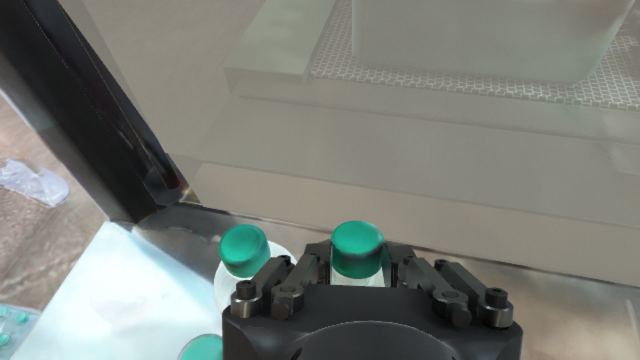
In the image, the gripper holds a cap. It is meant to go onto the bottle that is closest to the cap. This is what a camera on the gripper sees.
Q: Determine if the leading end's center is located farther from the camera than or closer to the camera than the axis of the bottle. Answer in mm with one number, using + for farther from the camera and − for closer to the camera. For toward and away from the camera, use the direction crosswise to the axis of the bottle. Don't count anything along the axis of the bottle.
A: -2.4

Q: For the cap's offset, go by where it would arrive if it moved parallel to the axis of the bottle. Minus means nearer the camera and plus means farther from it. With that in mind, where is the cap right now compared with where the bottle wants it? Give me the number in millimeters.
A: -2.4 mm

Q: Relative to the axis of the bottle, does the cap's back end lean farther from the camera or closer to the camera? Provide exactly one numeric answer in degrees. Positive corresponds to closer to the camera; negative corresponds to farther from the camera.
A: -15

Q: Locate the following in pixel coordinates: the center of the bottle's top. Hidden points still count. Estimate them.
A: (349, 259)

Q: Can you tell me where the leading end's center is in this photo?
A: (356, 258)

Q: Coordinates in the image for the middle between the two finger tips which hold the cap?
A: (356, 243)

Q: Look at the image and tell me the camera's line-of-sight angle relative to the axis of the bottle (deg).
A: 28

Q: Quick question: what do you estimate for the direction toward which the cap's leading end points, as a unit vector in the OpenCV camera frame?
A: [0.01, 0.81, 0.58]

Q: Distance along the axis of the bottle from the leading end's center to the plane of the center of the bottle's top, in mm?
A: 6.1 mm

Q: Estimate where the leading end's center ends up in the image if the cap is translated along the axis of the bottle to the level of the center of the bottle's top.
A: (356, 263)
